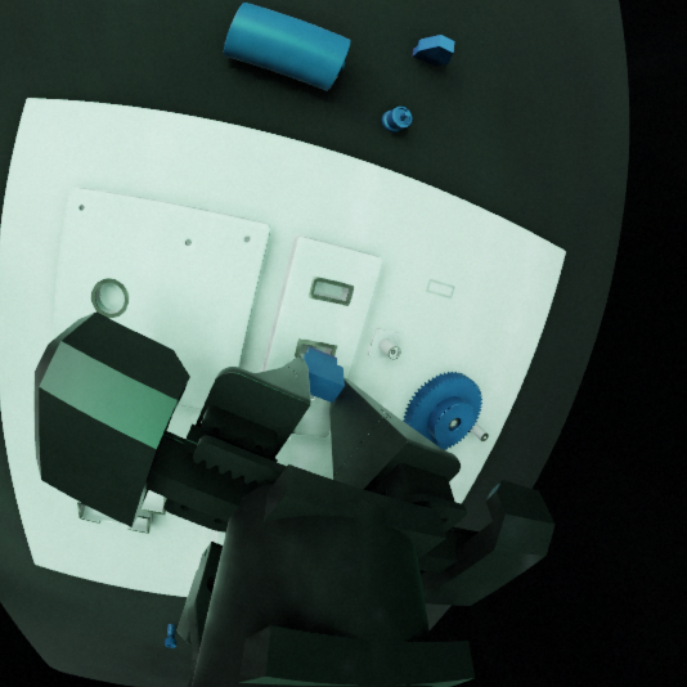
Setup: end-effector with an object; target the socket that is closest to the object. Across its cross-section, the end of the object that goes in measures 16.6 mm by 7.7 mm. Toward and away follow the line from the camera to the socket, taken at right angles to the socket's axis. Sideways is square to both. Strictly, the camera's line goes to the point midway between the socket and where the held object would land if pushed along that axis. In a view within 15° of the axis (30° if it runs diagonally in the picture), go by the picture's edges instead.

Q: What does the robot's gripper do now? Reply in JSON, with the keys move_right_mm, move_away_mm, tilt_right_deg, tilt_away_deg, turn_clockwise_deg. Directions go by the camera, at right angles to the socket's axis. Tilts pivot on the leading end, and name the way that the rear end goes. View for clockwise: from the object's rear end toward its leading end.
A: {"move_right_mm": -1.6, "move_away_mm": 2.5, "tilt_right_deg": 17, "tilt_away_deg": -1, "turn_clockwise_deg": -6}
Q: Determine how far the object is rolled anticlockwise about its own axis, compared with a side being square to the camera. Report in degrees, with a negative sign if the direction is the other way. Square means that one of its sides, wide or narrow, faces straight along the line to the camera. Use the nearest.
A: -24
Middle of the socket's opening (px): [314, 354]
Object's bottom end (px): [320, 357]
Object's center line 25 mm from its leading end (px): [319, 385]
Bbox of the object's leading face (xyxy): [305, 347, 337, 366]
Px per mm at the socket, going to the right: 1.8
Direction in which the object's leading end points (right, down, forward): [0.09, -0.44, 0.89]
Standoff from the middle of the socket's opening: 12 mm
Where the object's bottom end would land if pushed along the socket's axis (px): [315, 349]
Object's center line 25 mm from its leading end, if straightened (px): [332, 377]
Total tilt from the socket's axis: 17°
